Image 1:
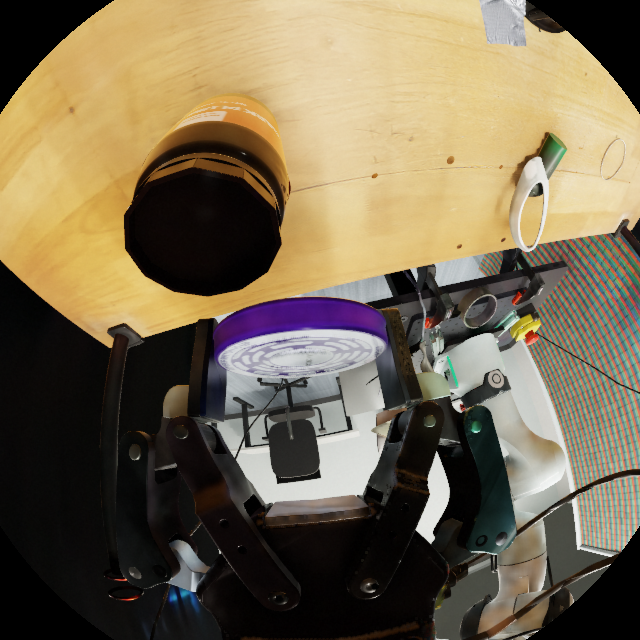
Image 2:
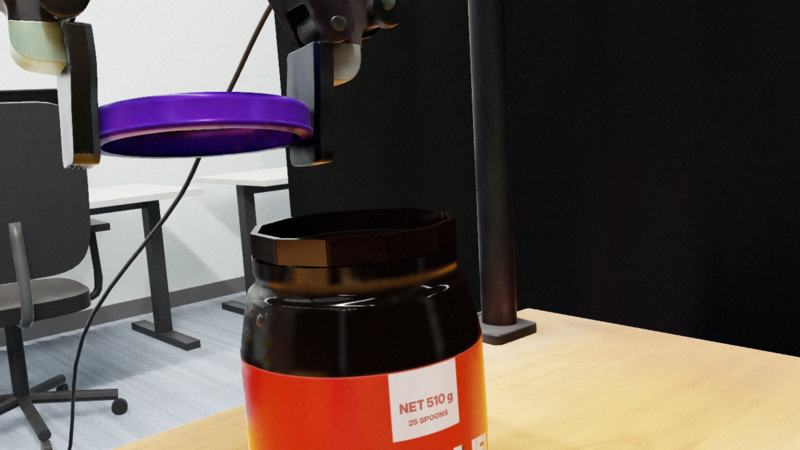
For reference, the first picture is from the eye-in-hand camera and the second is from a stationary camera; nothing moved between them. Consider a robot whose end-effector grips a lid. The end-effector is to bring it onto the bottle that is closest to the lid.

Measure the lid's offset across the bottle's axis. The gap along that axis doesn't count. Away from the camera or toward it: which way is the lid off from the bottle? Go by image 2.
away
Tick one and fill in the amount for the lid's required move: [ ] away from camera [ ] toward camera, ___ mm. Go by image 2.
Toward camera, 17.7 mm
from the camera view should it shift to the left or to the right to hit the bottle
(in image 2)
to the right
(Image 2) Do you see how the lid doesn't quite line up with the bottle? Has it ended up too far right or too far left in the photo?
It's ended up too far left.
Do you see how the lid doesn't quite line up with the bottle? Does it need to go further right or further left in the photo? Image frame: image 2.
It needs to go further right.
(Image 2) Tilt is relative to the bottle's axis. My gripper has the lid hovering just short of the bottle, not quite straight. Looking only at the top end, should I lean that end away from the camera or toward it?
Toward the camera.
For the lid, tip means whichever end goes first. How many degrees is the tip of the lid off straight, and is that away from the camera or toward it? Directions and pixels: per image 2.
10°, toward the camera
